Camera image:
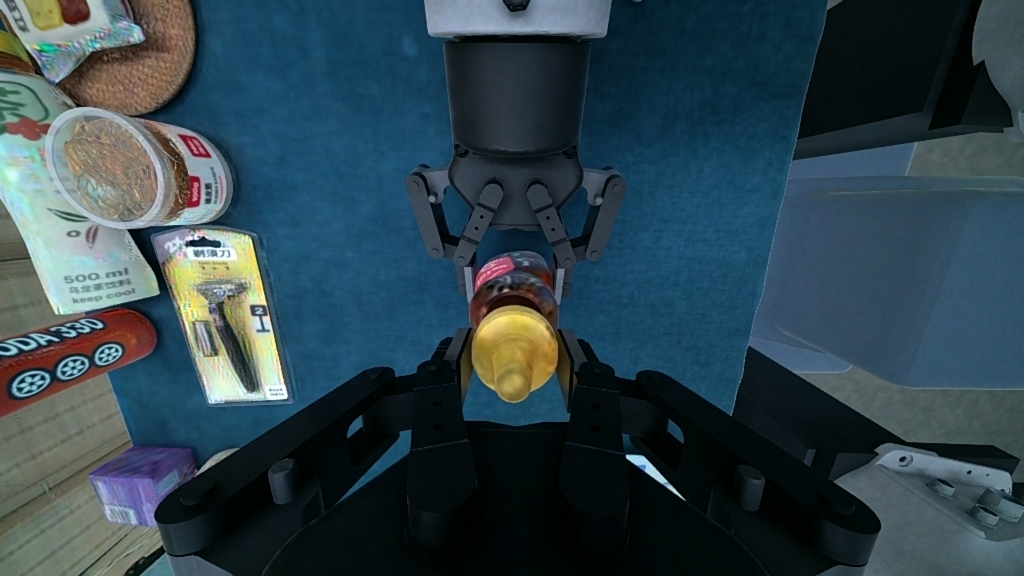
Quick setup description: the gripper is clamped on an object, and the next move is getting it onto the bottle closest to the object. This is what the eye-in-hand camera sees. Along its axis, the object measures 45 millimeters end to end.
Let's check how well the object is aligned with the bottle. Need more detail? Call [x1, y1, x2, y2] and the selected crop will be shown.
[450, 220, 640, 410]
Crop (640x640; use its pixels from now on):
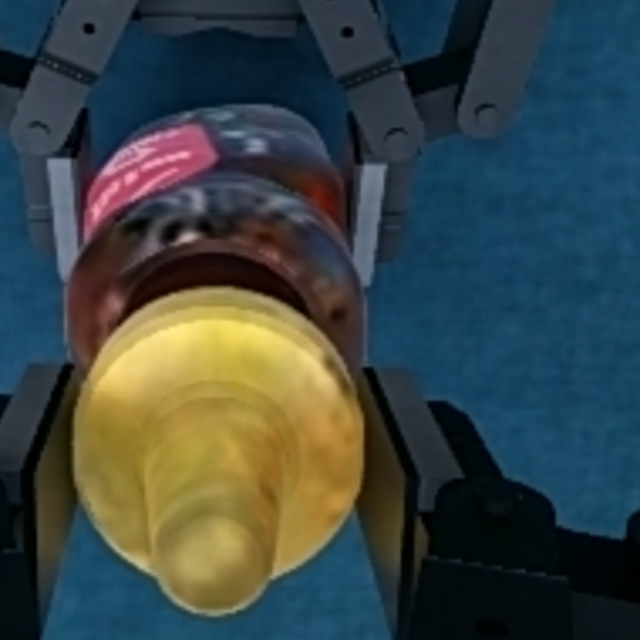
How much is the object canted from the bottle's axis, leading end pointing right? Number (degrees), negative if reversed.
0
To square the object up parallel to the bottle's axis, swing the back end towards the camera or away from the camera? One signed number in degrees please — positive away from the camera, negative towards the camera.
7
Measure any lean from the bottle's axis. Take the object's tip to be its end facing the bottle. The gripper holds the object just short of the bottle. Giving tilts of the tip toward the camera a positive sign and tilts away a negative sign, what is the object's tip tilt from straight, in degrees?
-7°
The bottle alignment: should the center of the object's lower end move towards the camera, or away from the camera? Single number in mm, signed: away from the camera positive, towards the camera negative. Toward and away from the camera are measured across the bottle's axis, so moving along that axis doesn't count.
-0.1
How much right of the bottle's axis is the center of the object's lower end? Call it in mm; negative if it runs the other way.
0.6
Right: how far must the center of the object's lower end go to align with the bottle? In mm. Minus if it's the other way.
-0.6
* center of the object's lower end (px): (218, 420)
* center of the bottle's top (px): (214, 370)
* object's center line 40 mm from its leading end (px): (216, 529)
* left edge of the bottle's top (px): (106, 369)
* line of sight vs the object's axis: 18°
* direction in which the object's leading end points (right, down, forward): [0.01, -0.13, 0.99]
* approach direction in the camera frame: [0.01, -0.26, 0.97]
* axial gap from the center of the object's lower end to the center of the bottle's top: 19.2 mm
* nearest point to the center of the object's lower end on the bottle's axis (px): (214, 419)
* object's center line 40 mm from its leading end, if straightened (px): (218, 570)
